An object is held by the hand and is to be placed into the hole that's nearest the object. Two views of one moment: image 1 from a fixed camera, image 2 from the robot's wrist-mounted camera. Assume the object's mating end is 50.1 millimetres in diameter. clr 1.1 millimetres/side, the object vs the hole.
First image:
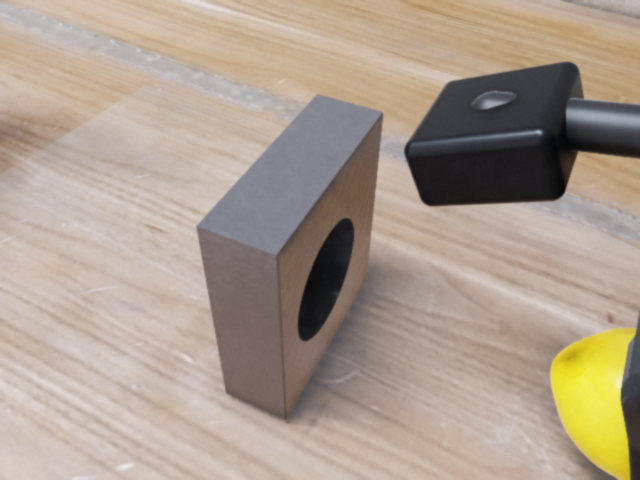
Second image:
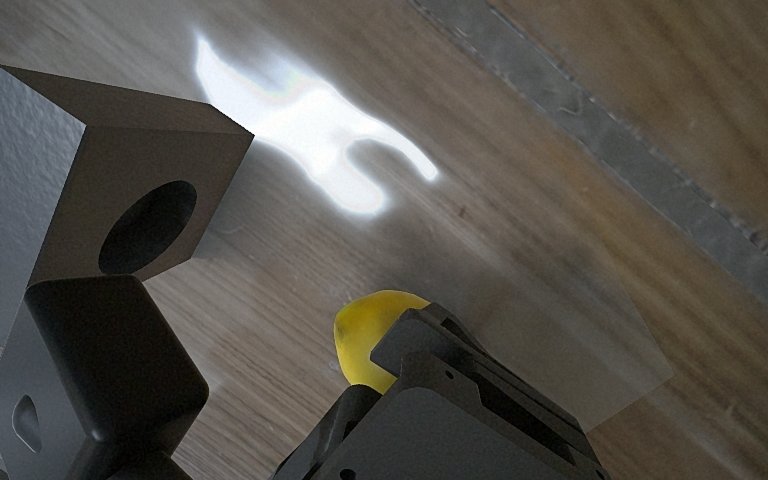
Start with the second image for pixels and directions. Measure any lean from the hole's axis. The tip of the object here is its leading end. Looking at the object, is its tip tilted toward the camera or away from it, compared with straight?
toward

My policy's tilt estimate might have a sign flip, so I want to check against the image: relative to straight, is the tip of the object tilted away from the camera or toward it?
The tip is tilted toward the camera.

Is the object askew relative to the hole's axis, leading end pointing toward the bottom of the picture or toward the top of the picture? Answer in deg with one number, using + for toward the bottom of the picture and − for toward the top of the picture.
5

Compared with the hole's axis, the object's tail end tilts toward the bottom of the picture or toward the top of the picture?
up

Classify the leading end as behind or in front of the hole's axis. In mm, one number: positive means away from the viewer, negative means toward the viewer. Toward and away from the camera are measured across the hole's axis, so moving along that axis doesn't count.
3

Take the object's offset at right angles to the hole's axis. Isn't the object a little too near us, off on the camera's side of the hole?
No

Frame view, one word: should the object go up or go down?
down

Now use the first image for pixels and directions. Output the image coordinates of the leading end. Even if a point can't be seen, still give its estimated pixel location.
[553, 360]

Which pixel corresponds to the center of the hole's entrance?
[327, 279]

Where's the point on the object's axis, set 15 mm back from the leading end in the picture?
[591, 379]

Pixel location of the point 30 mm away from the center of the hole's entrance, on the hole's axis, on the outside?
[398, 305]

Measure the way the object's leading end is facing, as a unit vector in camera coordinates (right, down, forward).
[-0.88, -0.45, 0.17]

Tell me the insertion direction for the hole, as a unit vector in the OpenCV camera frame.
[-0.90, -0.32, 0.30]

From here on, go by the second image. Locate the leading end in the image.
[337, 315]

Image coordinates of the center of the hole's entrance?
[153, 228]

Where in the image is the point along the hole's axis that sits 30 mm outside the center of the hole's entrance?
[210, 266]

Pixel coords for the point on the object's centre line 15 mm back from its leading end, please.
[363, 329]

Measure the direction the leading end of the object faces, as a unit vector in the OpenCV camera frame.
[-0.83, -0.51, -0.23]

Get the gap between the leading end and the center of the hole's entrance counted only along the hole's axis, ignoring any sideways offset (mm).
90 mm

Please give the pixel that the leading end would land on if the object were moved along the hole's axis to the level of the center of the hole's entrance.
[177, 207]

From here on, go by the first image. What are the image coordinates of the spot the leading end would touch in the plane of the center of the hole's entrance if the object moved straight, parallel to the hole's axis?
[336, 280]

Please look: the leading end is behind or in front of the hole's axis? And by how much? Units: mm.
behind, 14 mm

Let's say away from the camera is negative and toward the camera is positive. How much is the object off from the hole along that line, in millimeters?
-14 mm
